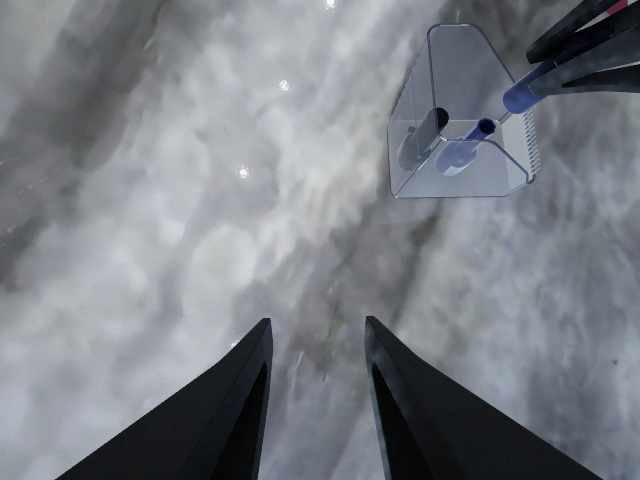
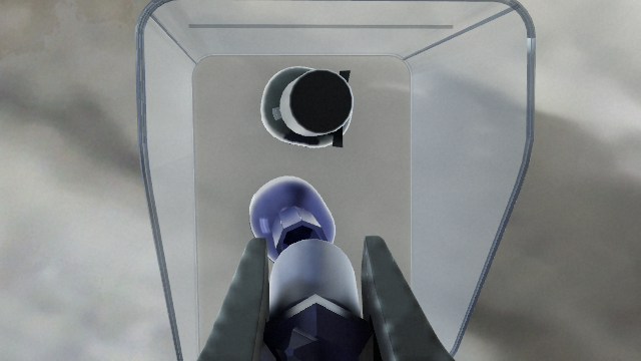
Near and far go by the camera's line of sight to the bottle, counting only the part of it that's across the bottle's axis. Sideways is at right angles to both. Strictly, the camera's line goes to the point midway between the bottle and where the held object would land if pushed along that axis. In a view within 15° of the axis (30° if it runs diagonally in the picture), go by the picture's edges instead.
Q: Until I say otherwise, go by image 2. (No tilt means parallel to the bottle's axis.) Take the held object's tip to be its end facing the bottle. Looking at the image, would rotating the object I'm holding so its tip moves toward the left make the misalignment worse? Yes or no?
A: No
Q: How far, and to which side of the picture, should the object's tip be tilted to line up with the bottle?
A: 4° to the left
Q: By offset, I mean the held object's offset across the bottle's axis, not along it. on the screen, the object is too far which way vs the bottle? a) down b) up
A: a
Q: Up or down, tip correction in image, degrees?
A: Down 5°
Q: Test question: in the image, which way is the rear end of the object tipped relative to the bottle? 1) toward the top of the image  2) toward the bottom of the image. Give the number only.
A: 2
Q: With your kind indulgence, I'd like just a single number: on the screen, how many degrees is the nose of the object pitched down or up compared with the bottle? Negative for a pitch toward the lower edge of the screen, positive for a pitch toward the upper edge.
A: +5°
